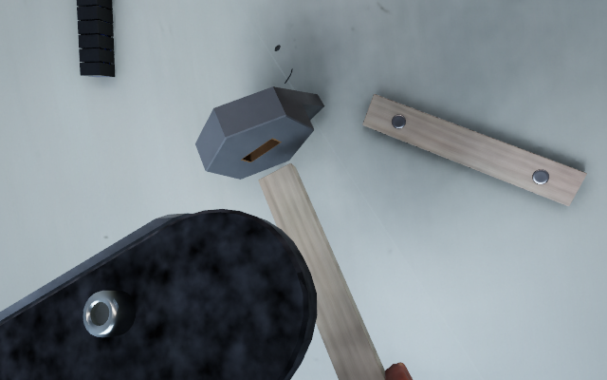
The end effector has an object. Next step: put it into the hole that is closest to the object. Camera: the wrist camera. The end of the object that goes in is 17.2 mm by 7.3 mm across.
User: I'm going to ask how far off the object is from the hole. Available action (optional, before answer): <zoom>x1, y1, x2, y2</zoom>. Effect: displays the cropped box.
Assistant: <zoom>170, 80, 410, 320</zoom>
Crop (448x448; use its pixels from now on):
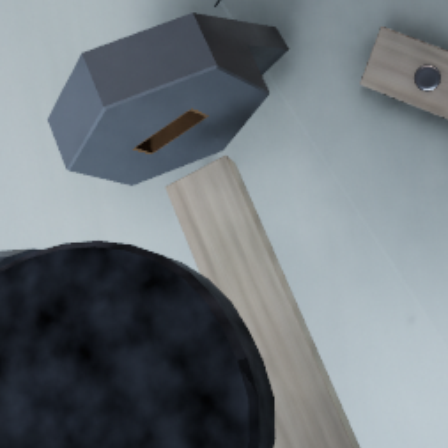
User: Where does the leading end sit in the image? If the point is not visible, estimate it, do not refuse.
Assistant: (199, 174)
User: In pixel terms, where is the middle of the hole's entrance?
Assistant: (170, 132)
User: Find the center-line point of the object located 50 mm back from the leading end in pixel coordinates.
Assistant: (280, 363)
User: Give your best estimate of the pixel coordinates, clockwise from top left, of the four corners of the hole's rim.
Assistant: (135, 147), (189, 110), (206, 117), (152, 153)
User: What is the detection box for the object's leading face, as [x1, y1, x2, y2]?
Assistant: [164, 153, 235, 193]
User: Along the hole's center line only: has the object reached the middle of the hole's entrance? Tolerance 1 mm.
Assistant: no
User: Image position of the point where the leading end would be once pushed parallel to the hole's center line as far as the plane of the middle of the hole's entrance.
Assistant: (177, 123)
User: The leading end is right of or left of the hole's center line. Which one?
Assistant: right
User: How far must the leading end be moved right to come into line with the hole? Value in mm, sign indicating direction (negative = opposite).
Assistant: -3
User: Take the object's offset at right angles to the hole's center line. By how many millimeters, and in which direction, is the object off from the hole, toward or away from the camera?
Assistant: 3 mm toward the camera
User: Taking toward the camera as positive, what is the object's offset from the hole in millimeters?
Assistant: 3 mm
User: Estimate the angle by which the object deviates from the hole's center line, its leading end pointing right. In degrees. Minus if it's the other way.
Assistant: 0
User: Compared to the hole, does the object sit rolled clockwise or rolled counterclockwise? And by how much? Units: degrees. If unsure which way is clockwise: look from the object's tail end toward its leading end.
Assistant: clockwise, 11 degrees
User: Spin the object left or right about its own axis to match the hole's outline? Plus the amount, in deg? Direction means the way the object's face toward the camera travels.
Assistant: left, 11 degrees
